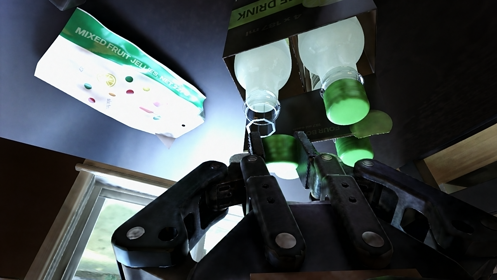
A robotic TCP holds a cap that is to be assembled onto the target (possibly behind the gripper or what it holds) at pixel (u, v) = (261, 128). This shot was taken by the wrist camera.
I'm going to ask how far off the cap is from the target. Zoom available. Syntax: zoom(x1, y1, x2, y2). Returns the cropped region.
zoom(230, 70, 350, 190)
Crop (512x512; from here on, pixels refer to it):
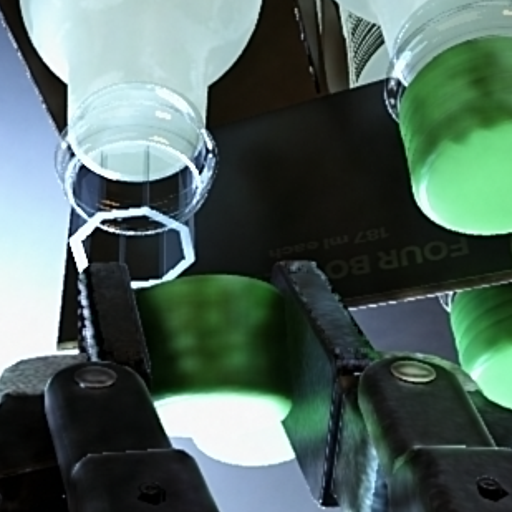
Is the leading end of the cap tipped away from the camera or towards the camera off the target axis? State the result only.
Towards
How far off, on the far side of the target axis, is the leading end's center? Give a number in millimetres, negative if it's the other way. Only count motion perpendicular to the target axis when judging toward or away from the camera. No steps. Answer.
-0.9
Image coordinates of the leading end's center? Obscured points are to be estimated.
[202, 305]
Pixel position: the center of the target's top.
[133, 250]
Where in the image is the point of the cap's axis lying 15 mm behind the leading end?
[209, 399]
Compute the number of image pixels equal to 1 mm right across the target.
6.2
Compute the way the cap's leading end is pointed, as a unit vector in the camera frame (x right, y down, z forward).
[-0.03, -0.93, 0.37]
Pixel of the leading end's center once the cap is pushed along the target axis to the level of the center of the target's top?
[200, 246]
